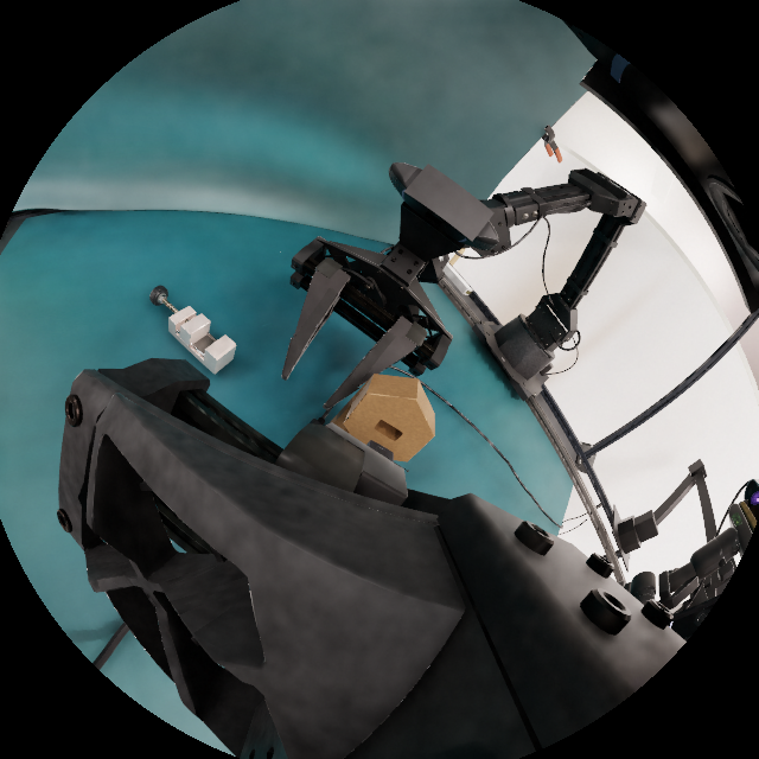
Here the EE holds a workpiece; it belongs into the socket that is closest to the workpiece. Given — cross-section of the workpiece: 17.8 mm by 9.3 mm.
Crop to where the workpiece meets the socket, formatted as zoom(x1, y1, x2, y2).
zoom(330, 380, 450, 500)
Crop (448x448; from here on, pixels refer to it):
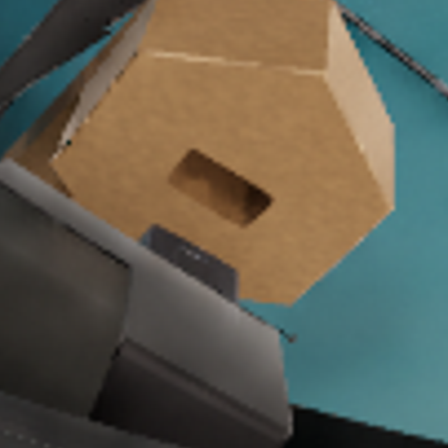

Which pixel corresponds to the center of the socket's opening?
x=219, y=190

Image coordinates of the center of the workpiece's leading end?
x=183, y=263

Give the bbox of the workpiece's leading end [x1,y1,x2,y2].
[124, 218, 242, 305]

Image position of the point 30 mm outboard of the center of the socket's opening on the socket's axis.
x=194, y=302

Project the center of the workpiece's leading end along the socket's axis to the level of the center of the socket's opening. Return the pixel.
x=202, y=185

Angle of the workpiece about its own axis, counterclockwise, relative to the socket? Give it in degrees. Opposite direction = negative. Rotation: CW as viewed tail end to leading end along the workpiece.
0

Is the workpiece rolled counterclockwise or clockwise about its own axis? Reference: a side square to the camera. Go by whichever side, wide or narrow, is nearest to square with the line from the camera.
Clockwise

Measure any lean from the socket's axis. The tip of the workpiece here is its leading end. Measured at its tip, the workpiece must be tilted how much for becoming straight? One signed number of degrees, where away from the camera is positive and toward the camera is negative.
-8°

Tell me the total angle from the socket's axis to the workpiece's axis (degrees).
9

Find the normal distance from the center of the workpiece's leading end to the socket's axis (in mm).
3.3
